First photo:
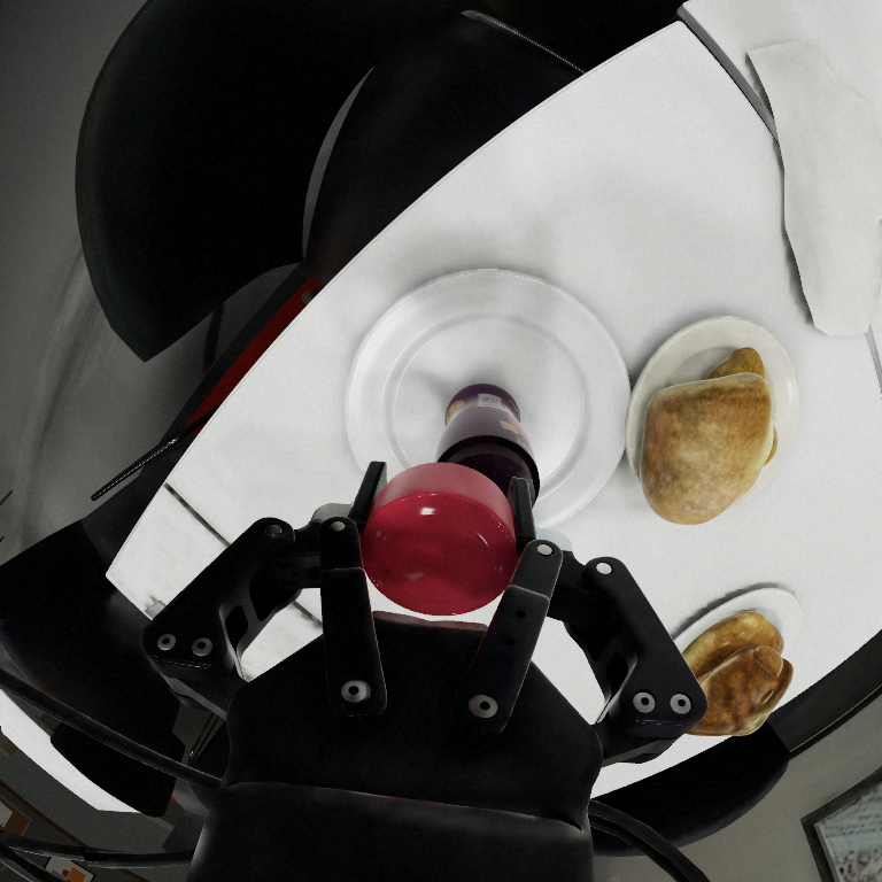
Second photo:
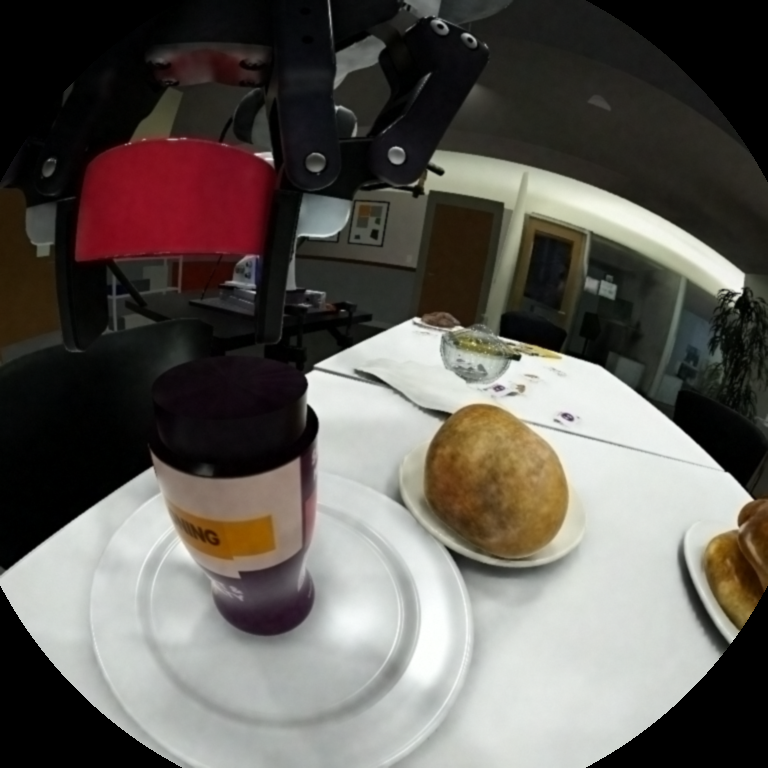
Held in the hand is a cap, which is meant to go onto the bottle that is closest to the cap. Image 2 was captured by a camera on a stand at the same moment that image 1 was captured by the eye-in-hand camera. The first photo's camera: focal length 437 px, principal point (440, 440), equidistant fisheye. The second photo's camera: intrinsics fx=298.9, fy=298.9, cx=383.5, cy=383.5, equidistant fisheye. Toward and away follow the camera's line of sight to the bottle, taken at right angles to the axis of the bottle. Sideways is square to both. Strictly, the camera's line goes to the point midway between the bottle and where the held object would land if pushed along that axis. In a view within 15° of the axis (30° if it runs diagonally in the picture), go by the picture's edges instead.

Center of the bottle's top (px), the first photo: (485, 499)
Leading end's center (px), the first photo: (442, 525)
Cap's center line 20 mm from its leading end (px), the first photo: (437, 559)
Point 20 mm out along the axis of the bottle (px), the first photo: (486, 524)
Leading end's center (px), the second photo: (170, 254)
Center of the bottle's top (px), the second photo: (229, 379)
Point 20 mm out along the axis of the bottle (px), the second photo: (229, 302)
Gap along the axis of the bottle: 31.6 mm
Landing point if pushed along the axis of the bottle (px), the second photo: (171, 375)
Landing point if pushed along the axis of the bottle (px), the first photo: (447, 484)
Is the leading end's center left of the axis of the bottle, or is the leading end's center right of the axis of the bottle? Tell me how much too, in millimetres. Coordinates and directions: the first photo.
Left, 16.3 mm
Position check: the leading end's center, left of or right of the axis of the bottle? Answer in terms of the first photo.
Left
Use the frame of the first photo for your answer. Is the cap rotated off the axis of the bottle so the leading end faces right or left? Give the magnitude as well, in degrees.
0°
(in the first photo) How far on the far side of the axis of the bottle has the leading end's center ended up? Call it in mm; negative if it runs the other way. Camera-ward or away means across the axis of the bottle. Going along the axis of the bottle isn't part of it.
-6.2
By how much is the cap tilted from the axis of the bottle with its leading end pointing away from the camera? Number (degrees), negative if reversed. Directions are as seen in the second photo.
0
